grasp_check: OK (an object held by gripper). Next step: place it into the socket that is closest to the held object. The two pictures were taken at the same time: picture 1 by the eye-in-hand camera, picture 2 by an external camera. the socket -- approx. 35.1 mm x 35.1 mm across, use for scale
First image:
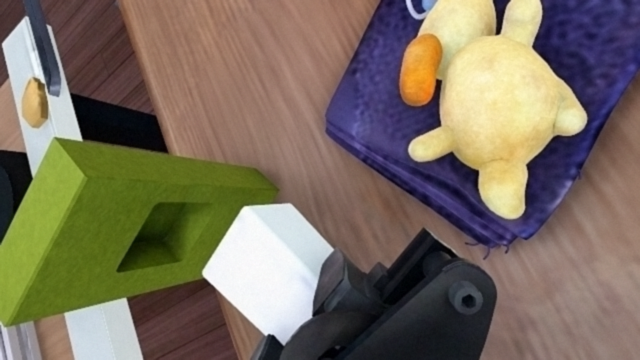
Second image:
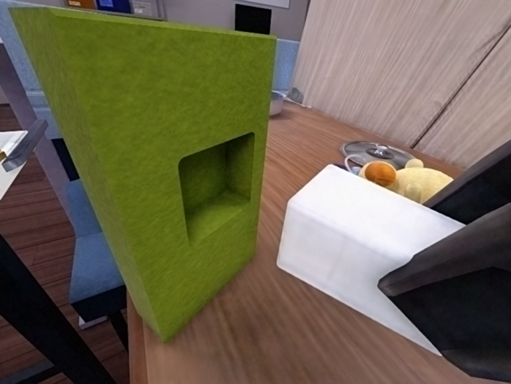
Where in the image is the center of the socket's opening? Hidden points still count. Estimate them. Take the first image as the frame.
(171, 235)
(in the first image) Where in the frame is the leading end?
(247, 235)
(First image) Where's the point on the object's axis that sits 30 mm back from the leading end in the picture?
(298, 286)
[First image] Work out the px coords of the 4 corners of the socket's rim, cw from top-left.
(156, 202), (220, 202), (183, 261), (114, 273)
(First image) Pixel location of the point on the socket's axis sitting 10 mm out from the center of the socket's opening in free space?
(184, 251)
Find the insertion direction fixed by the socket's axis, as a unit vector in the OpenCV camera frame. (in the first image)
[-0.71, -0.59, 0.38]
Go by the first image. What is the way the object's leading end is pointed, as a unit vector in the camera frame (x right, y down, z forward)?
[-0.71, -0.60, 0.36]
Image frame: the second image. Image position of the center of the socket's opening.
(223, 188)
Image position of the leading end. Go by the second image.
(302, 213)
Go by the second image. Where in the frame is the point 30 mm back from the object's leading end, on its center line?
(380, 252)
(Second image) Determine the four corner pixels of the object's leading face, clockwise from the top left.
(286, 199), (329, 161), (311, 222), (274, 266)
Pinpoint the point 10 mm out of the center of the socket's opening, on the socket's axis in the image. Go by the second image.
(244, 199)
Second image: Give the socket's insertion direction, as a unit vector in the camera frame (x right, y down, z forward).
[-0.80, -0.38, 0.47]
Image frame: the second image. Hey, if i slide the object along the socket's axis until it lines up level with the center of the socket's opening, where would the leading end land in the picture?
(254, 190)
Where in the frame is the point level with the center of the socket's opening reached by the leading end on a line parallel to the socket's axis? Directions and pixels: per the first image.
(211, 198)
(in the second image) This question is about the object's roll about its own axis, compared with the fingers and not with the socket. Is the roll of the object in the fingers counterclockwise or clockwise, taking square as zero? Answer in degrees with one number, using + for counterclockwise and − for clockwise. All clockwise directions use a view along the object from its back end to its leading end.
8
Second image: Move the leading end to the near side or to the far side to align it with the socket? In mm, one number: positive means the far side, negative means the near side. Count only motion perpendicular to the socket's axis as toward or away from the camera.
-21.9
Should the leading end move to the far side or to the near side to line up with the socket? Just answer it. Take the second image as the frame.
near side
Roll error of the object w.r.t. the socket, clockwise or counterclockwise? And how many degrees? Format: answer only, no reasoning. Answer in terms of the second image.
counterclockwise, 2 degrees
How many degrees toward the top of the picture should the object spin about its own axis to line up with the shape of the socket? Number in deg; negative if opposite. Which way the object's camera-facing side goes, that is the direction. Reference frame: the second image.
2
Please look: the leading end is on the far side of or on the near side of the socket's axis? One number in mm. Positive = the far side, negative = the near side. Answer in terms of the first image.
-1.7
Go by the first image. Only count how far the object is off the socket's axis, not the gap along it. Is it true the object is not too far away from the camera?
Yes
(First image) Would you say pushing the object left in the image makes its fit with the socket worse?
No
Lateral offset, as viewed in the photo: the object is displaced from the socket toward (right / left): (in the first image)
Right
